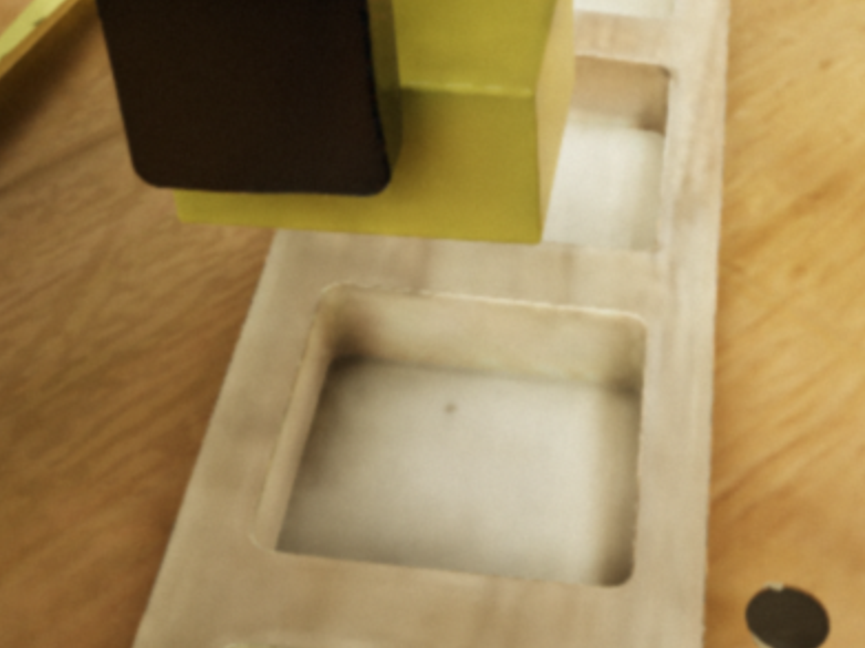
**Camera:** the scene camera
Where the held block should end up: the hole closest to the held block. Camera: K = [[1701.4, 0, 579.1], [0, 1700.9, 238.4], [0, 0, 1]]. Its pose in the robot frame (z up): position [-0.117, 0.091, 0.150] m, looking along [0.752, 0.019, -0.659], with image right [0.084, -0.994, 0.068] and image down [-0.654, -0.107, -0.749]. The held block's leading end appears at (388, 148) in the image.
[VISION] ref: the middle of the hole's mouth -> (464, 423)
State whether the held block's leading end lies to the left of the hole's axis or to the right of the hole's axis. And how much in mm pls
left, 7.9 mm
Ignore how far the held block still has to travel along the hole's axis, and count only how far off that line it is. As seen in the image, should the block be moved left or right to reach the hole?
Right
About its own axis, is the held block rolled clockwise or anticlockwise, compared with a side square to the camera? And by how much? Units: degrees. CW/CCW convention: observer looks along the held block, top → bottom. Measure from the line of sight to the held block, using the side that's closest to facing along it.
clockwise, 13°
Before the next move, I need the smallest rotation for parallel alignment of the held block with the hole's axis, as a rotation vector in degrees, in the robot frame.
[4, -5, 0]
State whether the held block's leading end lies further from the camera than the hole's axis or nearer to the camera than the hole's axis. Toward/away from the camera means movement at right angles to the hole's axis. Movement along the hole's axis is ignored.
further
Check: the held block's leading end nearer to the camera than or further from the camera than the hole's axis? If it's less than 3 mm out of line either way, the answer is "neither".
neither
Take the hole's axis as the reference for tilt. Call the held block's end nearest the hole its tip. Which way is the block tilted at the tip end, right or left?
Right
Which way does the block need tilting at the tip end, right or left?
Left
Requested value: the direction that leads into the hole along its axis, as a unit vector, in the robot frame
[0.00, 0.00, -1.00]
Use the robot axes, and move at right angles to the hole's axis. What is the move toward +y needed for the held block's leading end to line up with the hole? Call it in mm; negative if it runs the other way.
-8.1
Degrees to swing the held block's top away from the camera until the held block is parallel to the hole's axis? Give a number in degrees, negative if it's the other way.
-5
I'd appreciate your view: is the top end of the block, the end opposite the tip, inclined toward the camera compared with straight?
No
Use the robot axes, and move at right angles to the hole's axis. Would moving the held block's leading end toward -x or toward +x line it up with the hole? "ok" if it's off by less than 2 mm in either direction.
ok
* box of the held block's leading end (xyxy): [176, 63, 575, 249]
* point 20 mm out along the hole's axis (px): (469, 287)
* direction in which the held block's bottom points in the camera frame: [-0.01, 0.80, 0.59]
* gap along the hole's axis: 36.1 mm
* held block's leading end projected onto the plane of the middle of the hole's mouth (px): (390, 412)
